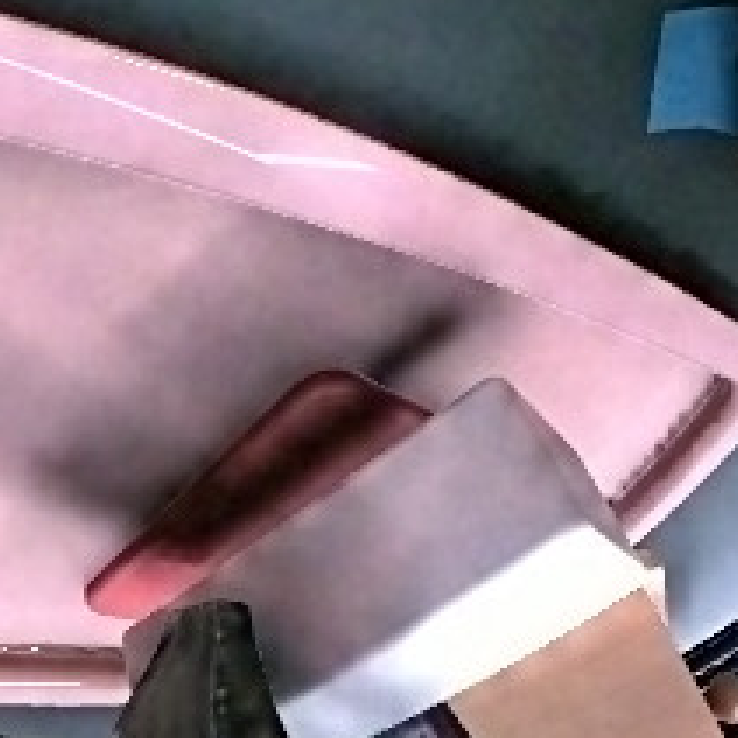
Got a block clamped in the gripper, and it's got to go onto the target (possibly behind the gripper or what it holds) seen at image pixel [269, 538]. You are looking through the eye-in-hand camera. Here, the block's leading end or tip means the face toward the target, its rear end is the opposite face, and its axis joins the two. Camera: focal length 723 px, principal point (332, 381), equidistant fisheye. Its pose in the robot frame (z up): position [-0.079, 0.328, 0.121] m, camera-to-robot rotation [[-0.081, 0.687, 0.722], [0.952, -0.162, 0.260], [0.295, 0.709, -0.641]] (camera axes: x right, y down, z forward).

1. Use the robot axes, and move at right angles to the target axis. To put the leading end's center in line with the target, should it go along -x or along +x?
+x

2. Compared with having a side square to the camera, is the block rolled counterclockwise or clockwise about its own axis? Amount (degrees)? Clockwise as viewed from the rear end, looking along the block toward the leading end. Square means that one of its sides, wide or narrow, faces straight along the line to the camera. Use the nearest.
28° counterclockwise

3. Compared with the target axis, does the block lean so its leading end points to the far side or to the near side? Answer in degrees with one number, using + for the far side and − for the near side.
1

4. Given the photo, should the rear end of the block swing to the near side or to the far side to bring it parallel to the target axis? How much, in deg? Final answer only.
1° to the far side

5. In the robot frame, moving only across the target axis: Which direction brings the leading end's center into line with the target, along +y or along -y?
-y

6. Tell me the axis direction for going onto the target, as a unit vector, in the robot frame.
[0.00, 0.00, -1.00]

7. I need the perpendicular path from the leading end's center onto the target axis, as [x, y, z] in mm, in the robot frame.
[23.3, -6.6, 0.0]

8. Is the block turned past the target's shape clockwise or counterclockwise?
clockwise

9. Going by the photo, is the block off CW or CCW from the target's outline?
It's off 7° CW.

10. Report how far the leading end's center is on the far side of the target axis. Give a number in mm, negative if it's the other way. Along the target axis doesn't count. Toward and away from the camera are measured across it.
-21.5

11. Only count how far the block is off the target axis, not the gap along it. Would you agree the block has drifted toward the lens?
Yes

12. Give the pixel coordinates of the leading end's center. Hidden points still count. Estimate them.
(340, 543)

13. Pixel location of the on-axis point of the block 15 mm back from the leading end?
(371, 629)

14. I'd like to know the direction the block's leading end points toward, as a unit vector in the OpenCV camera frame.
[-0.28, -0.70, 0.66]

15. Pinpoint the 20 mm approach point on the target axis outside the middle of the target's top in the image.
(298, 631)

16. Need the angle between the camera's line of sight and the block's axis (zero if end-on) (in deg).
61

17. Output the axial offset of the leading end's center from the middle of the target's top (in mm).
17.1

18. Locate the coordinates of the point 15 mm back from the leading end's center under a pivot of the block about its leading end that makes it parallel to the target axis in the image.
(372, 630)

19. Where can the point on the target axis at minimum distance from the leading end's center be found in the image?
(293, 617)

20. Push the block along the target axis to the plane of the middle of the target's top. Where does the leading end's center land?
(309, 457)

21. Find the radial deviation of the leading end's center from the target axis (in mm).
24.2
